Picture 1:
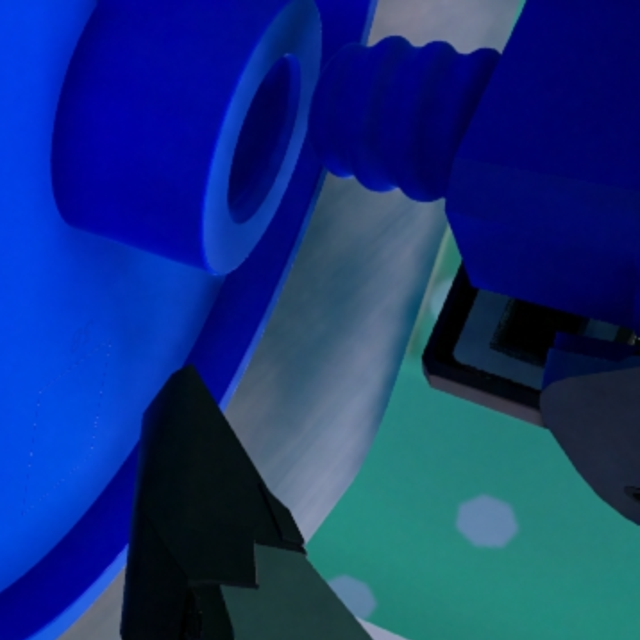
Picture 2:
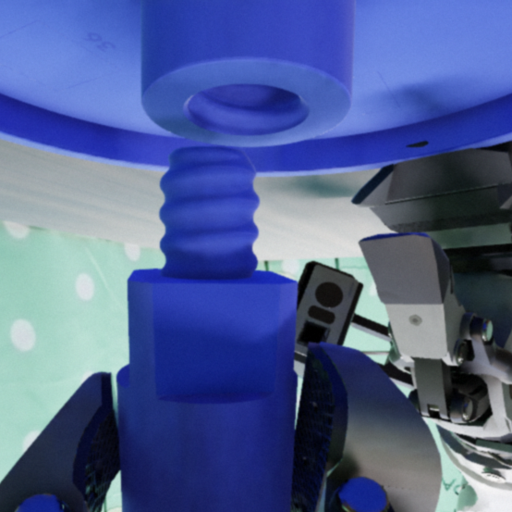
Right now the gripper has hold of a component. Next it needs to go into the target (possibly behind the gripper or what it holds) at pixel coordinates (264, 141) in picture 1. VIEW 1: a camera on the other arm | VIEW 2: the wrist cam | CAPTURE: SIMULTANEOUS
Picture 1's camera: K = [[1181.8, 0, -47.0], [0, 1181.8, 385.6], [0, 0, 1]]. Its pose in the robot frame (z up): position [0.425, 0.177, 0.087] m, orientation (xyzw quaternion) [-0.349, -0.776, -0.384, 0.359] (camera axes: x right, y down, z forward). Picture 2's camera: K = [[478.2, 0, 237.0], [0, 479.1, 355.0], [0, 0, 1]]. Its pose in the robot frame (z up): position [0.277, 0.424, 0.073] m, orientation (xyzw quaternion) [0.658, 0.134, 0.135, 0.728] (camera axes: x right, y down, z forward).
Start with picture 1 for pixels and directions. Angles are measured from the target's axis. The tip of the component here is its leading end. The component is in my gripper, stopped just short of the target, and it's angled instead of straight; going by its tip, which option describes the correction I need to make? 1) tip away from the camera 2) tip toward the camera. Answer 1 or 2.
2

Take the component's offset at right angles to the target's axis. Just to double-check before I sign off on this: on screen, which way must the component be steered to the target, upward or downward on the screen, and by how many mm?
Downward, 8 mm

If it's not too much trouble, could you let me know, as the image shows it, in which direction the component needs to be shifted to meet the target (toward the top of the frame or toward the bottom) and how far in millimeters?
Toward the bottom of the frame, 8 mm

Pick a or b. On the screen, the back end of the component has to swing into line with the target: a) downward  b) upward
a
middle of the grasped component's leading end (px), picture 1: (331, 102)
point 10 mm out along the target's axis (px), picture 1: (327, 158)
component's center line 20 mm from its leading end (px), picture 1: (465, 127)
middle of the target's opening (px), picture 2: (247, 113)
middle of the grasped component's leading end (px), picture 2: (209, 152)
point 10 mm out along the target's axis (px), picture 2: (246, 162)
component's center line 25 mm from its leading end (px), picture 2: (208, 270)
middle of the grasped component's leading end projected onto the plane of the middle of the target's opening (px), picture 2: (210, 115)
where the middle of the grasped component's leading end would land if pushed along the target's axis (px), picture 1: (282, 90)

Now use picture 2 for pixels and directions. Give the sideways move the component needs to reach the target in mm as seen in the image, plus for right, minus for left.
+8 mm

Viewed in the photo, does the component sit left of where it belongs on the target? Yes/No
Yes

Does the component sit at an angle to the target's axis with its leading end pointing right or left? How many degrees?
0°

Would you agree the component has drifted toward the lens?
No

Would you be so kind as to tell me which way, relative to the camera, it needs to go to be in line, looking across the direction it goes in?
Toward the camera
